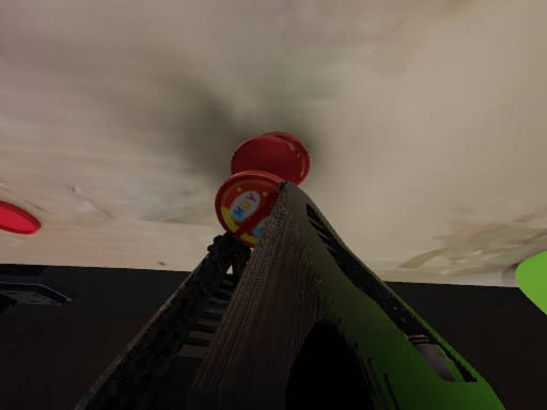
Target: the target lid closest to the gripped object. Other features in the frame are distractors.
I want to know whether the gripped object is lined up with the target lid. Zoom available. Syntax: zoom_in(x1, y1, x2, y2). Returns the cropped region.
zoom_in(160, 100, 330, 270)
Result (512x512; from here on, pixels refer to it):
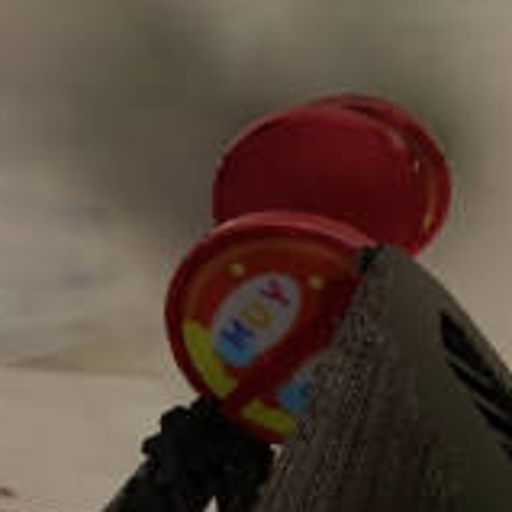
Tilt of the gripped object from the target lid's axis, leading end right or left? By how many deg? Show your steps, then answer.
Leading end at (299, 339)
10 mm back along its center line: (282, 371)
If it were straight, that would be at (294, 381)
The difference has a component of 12.8 px left
At about 5.85 px/mm, that's 12.8 / 5.85 = 2.2 mm
Its back end leans asin(2.2 / 10) = 13° that way, so its leading end points right
Answer: Right, 13°
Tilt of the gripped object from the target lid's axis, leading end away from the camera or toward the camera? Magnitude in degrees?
Away, 11°
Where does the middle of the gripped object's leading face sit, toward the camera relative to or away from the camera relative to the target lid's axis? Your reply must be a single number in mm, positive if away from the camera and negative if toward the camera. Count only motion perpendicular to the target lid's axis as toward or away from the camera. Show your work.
Leading end at (299, 339), target lid at (319, 216)
Gap along the axis ≈ 37.4 mm
Pushed straight on, it lands at (310, 224)
Its miss has a component of 8.4 px away from the camera
Scale that way ≈ 3.57 px/mm
Offset = 8.4 / 3.57 = 2.4 mm
Answer: 2.4
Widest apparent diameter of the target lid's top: 214 px
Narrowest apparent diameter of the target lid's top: 181 px
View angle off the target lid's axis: 34°
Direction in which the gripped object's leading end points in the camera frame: [0.21, -0.51, 0.83]
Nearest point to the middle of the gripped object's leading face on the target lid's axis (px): (310, 331)
